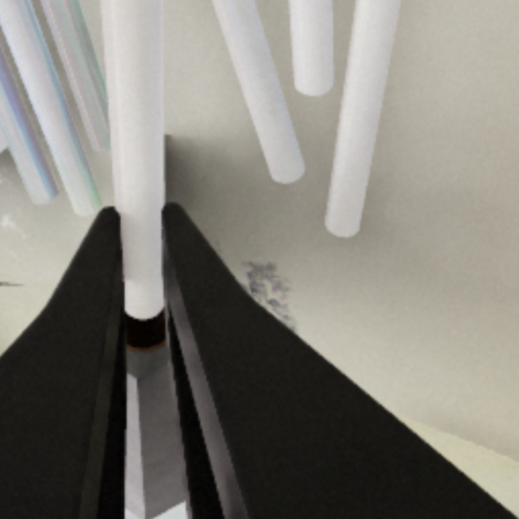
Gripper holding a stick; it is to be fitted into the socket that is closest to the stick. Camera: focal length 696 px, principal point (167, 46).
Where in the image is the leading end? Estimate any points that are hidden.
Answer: (143, 301)

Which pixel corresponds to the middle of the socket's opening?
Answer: (143, 319)

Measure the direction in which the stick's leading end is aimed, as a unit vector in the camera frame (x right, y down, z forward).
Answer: [0.00, 0.80, 0.60]

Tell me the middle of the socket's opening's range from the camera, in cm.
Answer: 13.6 cm

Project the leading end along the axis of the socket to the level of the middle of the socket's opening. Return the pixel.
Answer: (144, 311)

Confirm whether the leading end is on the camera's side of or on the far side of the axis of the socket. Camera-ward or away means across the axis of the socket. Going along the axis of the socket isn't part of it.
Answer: far side

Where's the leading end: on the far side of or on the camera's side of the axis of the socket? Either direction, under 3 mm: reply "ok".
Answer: ok
